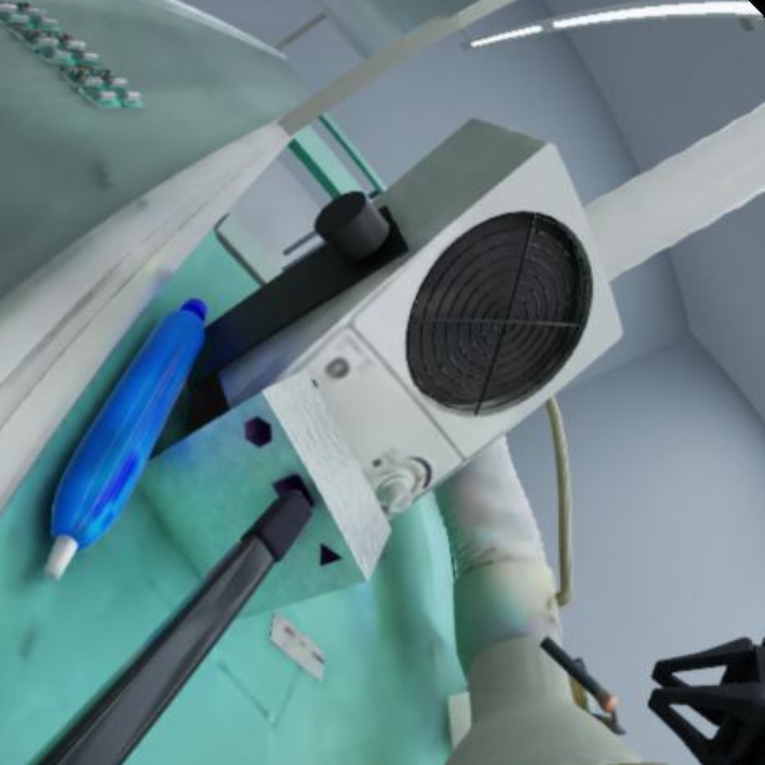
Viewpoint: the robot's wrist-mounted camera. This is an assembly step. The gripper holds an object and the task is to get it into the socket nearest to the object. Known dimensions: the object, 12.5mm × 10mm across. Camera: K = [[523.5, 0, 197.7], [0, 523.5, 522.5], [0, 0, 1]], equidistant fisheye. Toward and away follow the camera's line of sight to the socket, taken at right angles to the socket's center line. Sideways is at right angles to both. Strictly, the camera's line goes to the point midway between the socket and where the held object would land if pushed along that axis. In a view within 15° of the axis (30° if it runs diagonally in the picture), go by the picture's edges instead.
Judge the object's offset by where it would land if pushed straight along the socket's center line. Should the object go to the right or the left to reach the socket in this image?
The left

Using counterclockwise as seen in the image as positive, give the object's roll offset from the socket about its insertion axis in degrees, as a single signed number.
5.4

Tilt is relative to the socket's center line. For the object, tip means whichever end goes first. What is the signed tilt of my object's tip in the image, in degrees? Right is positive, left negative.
-1.6°

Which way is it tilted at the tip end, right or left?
left

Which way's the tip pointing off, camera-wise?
Away from the camera.
